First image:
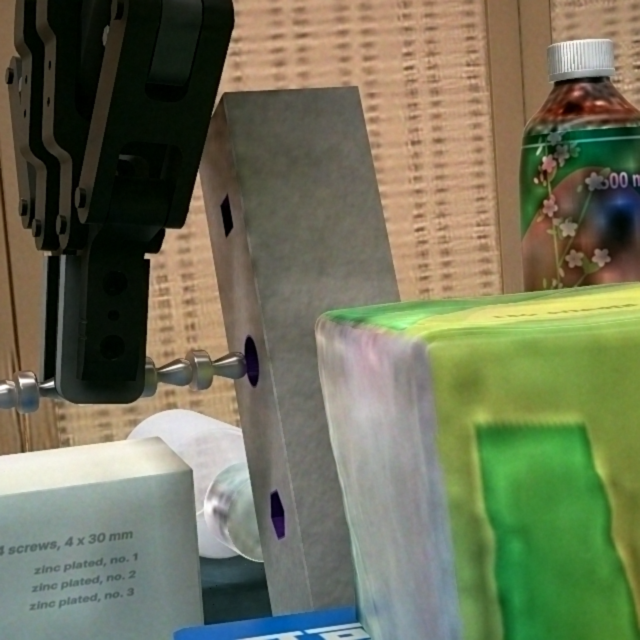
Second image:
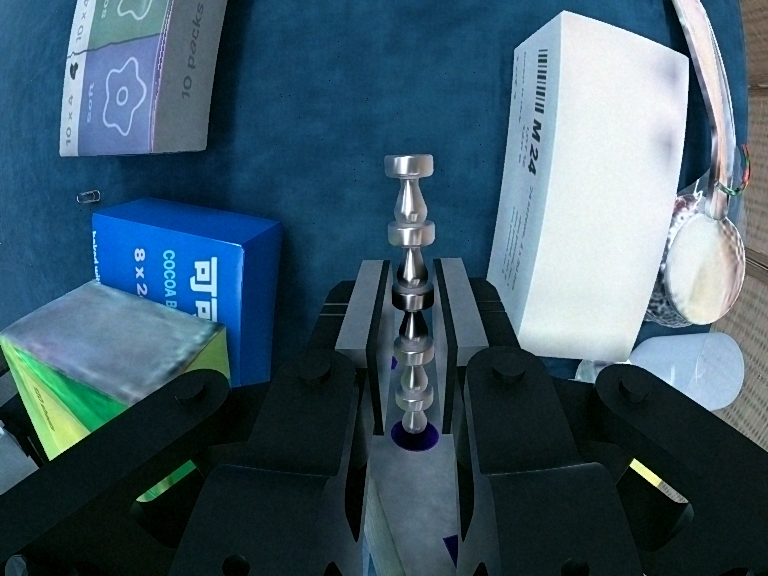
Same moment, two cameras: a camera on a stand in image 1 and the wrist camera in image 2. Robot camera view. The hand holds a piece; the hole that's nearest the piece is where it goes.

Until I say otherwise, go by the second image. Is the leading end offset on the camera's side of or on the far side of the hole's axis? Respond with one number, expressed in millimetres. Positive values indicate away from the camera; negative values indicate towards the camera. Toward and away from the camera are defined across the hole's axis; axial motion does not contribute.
0

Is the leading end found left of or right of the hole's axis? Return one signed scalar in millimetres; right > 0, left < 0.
0

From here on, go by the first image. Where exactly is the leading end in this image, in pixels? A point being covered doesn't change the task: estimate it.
(243, 364)

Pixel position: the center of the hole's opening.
(251, 361)

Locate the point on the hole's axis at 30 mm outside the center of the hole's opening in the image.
(144, 373)

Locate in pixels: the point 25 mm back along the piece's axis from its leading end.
(157, 375)

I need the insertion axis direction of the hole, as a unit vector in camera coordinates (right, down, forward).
[0.95, -0.10, 0.31]

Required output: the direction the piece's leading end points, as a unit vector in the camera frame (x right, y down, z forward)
[0.90, -0.10, 0.41]

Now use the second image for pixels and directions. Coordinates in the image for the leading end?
(414, 427)

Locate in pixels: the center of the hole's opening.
(414, 434)

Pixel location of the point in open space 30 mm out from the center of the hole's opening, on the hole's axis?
(426, 354)

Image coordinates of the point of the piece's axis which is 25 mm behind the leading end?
(414, 361)

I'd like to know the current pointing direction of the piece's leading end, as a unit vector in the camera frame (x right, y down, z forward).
[0.05, 0.93, 0.36]

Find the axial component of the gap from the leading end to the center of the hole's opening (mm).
2

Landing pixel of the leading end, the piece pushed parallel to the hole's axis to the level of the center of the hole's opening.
(413, 433)

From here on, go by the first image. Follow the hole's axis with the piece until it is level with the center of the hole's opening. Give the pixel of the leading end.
(252, 363)
